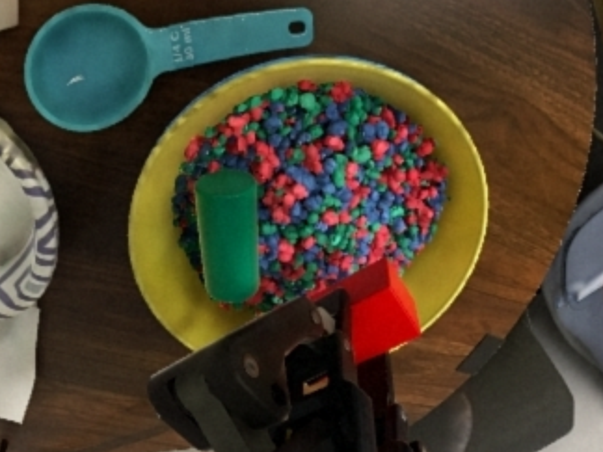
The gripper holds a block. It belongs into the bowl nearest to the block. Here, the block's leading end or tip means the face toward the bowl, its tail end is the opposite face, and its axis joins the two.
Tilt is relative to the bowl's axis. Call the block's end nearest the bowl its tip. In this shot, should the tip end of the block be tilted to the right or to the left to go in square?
It should be tilted to the left.
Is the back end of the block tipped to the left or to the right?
left
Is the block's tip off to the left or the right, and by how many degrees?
The right, 11.0°
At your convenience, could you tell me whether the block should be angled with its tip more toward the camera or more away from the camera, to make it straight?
Toward
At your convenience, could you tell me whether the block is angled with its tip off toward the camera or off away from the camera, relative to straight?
Away
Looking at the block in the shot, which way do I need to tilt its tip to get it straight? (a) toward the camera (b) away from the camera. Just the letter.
a
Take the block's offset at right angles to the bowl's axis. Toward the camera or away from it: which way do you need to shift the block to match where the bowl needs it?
Toward
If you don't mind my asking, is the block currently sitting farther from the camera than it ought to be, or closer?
farther
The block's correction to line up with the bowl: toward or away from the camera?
Toward
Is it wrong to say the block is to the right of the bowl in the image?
No
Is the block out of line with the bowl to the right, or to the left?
right
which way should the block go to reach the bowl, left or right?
left
